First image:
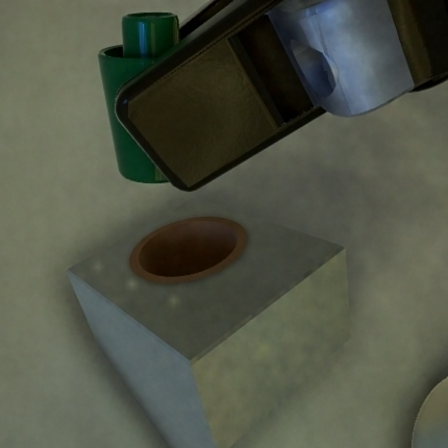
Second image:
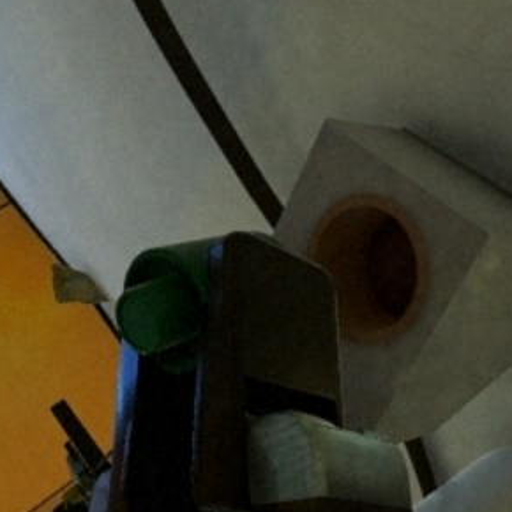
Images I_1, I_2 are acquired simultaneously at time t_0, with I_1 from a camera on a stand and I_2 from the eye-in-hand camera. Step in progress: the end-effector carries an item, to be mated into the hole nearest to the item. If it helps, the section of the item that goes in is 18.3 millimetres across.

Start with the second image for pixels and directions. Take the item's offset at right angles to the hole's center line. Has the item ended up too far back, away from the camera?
Yes
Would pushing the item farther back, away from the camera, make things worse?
Yes
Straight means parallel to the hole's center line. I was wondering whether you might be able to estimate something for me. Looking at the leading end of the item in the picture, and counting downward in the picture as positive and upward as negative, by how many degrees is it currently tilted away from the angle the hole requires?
-12°
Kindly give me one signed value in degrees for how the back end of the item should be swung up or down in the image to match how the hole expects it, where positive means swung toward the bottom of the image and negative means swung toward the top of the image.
-12°
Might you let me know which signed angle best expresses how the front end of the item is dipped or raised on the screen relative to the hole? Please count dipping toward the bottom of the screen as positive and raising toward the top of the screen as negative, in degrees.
-12°
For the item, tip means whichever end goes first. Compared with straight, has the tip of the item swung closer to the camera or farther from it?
farther
